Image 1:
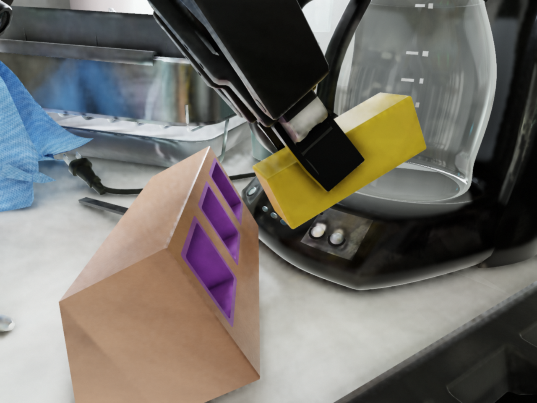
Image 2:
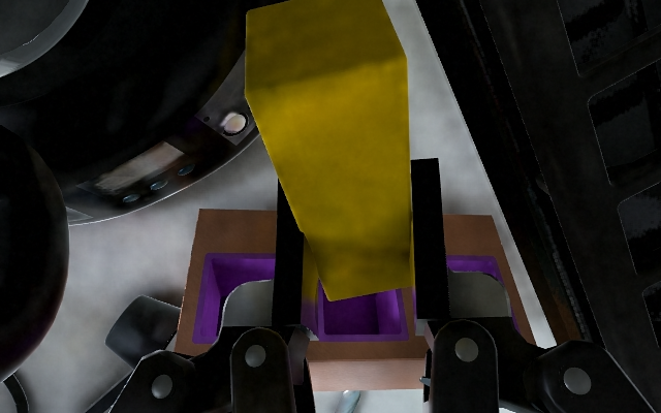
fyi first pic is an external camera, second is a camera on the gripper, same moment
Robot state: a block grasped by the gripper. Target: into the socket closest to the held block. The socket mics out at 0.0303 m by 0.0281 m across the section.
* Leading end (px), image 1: [271, 197]
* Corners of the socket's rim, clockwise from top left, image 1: [208, 185], [238, 232], [235, 259], [201, 207]
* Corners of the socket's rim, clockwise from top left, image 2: [321, 259], [390, 260], [402, 334], [324, 335]
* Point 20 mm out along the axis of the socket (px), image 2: [369, 269]
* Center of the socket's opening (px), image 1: [221, 221]
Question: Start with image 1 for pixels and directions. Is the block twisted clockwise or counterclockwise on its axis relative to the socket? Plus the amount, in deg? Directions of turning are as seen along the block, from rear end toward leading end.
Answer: Counterclockwise, 4.3°
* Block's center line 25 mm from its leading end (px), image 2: [353, 209]
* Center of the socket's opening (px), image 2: [359, 294]
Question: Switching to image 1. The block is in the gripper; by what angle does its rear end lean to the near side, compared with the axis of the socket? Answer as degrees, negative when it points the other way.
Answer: -15.2
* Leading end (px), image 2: [363, 255]
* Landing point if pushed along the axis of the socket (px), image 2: [351, 290]
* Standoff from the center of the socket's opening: 26.8 mm
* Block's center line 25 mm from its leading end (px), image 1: [314, 171]
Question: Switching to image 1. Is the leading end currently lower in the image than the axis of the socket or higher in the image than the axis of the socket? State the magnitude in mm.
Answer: Lower, 0.5 mm
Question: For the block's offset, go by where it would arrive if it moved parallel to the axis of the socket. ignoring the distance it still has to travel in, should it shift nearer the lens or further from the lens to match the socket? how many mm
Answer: nearer the lens, 3.4 mm
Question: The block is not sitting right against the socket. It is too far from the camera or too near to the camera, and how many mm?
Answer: Too far from the camera, by 3.4 mm.
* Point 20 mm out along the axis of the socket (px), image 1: [257, 203]
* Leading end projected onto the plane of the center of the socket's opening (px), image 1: [223, 221]
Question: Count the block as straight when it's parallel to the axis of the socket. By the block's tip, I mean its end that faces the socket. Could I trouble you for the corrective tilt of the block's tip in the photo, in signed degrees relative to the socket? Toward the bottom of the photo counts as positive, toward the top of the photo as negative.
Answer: -3.8°
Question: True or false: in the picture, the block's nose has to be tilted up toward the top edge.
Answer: True
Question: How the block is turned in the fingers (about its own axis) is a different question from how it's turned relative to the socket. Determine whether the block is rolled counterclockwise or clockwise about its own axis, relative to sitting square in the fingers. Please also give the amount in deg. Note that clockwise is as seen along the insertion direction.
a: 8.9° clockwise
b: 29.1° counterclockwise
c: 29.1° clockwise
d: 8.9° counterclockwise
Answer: d
